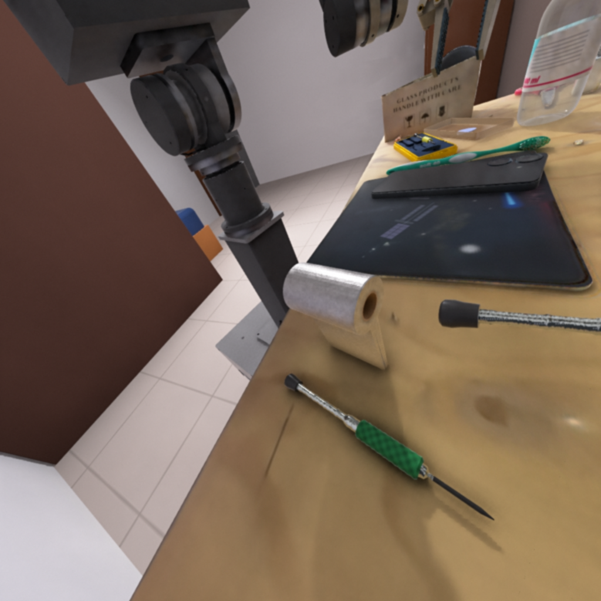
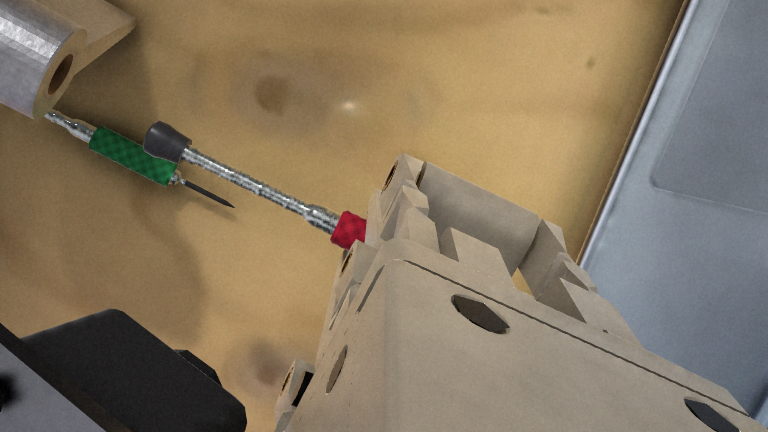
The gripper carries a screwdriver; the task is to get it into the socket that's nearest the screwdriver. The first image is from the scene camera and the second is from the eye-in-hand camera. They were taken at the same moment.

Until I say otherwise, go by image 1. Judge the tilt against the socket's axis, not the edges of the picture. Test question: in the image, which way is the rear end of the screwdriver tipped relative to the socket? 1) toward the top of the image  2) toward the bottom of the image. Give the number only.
1

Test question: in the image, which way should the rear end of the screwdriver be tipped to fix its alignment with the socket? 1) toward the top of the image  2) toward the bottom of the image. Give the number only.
2

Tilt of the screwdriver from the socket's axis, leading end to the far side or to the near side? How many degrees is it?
far side, 4°

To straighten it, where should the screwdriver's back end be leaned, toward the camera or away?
It should be leaned away from the camera.

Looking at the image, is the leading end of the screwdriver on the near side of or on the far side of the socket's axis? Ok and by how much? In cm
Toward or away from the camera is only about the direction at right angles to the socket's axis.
near side, 0.6 cm

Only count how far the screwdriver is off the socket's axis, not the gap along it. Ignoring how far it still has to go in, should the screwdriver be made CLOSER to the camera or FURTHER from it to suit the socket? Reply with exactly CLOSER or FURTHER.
FURTHER
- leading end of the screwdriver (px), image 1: (441,312)
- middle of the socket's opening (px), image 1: (370,306)
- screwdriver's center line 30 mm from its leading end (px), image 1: (584,325)
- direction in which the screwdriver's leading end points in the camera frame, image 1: [-0.72, -0.06, 0.69]
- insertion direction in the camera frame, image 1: [-0.72, -0.25, 0.64]
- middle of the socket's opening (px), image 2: (60,74)
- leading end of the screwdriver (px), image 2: (150,135)
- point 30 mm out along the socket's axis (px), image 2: (167,130)
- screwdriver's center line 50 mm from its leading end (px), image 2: (323,218)
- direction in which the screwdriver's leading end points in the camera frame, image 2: [-0.90, -0.44, -0.06]
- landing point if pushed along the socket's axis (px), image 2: (48,81)
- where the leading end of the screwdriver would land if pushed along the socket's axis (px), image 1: (367,294)

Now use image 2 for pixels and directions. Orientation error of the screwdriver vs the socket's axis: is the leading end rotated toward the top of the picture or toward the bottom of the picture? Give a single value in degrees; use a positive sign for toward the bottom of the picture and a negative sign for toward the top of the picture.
2

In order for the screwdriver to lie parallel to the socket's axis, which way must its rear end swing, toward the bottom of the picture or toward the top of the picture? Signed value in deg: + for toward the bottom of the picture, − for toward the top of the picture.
2
